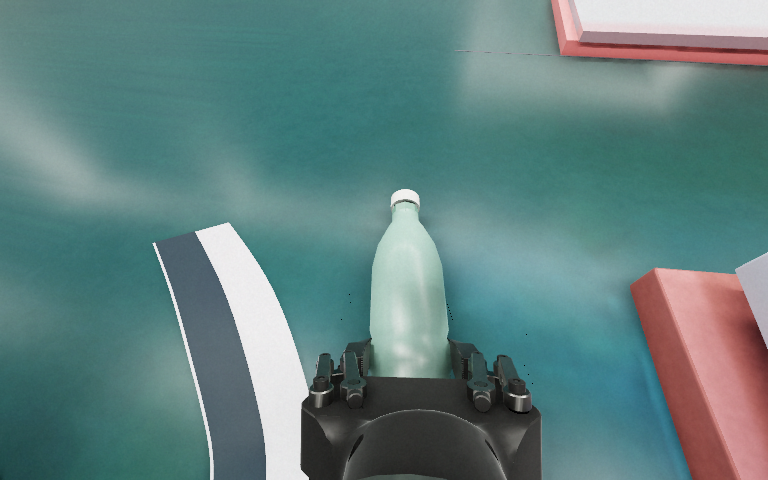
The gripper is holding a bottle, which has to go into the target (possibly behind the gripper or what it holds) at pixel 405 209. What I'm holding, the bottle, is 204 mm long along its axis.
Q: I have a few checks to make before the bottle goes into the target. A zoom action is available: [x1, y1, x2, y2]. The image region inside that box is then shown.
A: [350, 140, 480, 270]
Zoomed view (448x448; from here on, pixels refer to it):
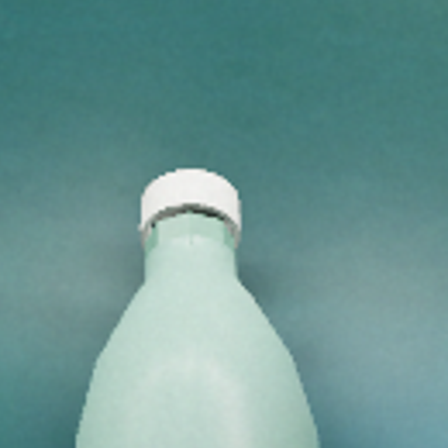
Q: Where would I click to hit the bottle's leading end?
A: (189, 240)
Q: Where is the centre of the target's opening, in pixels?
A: (190, 237)
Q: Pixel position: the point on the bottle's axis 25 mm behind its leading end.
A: (191, 314)
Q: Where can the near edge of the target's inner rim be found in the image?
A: (190, 207)
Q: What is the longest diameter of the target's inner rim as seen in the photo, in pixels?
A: 86
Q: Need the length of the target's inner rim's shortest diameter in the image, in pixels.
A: 57
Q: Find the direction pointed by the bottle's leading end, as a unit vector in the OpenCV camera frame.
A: [0.01, -0.85, 0.52]
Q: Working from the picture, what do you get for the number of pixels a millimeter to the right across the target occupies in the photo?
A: 3.3
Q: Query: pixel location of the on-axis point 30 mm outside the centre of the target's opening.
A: (189, 316)
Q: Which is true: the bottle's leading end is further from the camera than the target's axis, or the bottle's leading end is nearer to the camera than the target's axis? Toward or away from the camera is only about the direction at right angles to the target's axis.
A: Nearer
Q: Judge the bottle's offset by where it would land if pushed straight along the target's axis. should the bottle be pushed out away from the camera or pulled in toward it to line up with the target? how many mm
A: pushed out away from the camera, 15.5 mm
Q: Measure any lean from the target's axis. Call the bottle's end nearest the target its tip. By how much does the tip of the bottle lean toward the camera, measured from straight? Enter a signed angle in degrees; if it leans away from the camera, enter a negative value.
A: 4°
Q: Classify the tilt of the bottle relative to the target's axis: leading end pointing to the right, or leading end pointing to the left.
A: Left
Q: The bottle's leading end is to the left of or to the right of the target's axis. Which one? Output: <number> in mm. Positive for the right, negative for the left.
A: -0.1
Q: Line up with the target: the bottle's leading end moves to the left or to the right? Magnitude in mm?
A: 0.1 mm right
